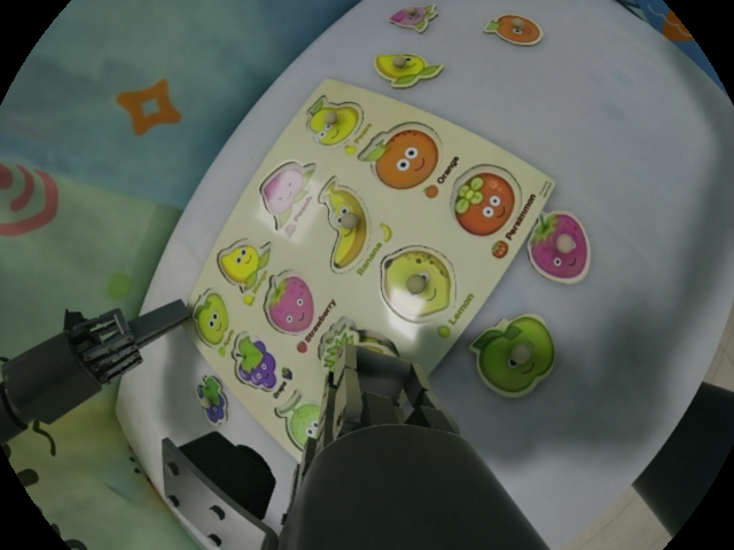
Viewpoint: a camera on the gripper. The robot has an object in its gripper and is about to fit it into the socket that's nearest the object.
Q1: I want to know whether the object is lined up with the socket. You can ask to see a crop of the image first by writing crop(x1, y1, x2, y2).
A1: crop(260, 250, 460, 450)
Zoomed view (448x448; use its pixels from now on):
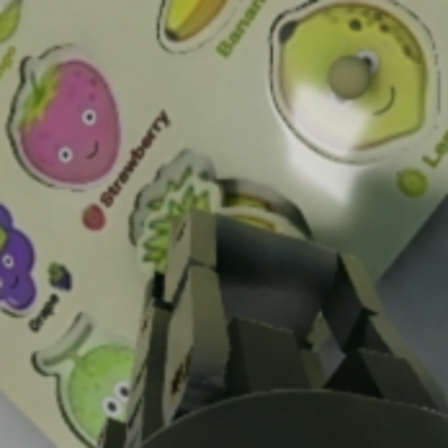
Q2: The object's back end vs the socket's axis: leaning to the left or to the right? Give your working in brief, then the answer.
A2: Leading end at (229, 271)
10 mm back along its center line: (215, 277)
If it were straight, that would be at (218, 279)
The difference has a component of 2.8 px to the left
At about 3.24 px/mm, that's 2.8 / 3.24 = 0.9 mm
Its back end leans asin(0.9 / 10) = 5° that way, so its leading end points to the right
Final answer: left
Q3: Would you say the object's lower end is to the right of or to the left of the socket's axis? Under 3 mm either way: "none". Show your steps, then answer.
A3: Leading end at (229, 271), socket at (218, 244)
Gap along the axis ≈ 5.4 mm
Pushed straight in, it lands at (235, 267)
Its miss has a component of 16.5 px to the right
Scale that way ≈ 3.01 px/mm
Offset = 16.5 / 3.01 = 5.5 mm
Final answer: right
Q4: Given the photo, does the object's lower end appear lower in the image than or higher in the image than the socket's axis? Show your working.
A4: Leading end at (229, 271), socket at (218, 244)
Gap along the axis ≈ 5.4 mm
Pushed straight in, it lands at (235, 267)
Its miss has a component of 21.6 px toward the bottom of the picture
Scale that way ≈ 3.03 px/mm
Offset = 21.6 / 3.03 = 7.1 mm
Final answer: lower
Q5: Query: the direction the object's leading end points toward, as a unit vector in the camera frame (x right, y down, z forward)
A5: [0.40, 0.12, 0.91]
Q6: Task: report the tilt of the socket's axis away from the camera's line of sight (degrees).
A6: 24°
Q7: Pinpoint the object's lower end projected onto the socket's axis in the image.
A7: (212, 247)
